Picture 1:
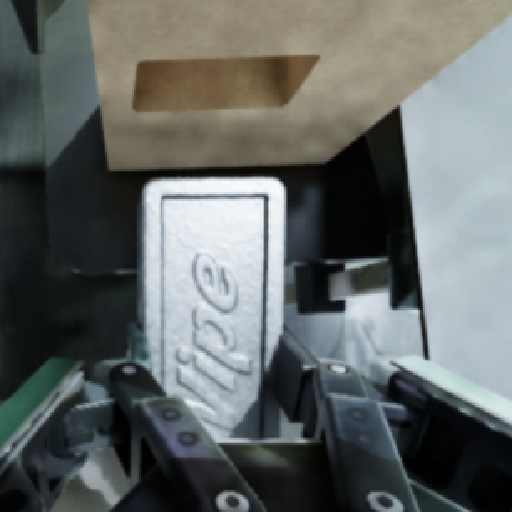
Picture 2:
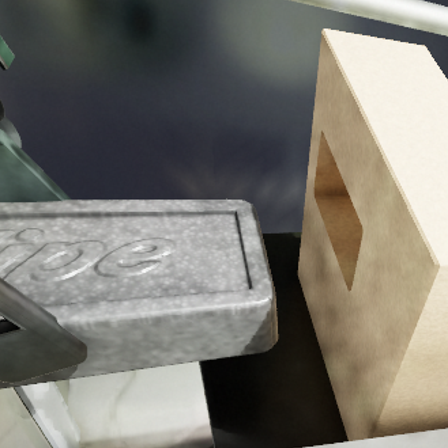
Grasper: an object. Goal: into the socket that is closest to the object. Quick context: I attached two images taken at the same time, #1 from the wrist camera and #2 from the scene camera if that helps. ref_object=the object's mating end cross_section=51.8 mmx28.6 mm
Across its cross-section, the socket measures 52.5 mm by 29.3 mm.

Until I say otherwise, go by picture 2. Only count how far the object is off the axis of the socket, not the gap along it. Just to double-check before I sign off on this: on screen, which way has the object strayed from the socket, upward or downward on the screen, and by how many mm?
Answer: Downward, 21.2 mm
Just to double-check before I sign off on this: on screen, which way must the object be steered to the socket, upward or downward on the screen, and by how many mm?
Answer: Upward, 21.2 mm
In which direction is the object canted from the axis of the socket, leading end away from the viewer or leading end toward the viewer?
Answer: toward
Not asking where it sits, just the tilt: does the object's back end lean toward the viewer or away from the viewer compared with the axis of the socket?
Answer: away
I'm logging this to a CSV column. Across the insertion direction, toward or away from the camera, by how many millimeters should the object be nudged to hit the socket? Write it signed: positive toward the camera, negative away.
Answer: 19.3
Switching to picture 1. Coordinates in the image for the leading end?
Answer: (206, 184)
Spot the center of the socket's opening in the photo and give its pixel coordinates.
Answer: (217, 86)
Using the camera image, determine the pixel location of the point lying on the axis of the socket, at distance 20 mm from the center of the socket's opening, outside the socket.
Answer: (219, 152)
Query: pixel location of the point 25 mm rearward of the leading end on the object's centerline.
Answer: (206, 251)
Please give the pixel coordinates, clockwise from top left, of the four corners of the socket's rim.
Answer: (133, 61), (324, 54), (285, 107), (132, 112)
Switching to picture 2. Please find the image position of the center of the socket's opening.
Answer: (335, 210)
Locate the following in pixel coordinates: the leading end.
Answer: (269, 273)
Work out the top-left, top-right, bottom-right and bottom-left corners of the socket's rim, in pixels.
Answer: (320, 126), (364, 231), (350, 295), (313, 193)
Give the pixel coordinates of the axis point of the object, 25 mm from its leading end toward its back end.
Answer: (189, 279)
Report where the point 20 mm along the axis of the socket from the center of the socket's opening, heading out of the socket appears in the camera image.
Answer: (273, 210)
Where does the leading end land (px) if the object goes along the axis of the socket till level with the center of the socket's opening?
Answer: (326, 269)
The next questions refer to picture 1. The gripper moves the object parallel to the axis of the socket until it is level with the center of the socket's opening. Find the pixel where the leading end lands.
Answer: (205, 128)
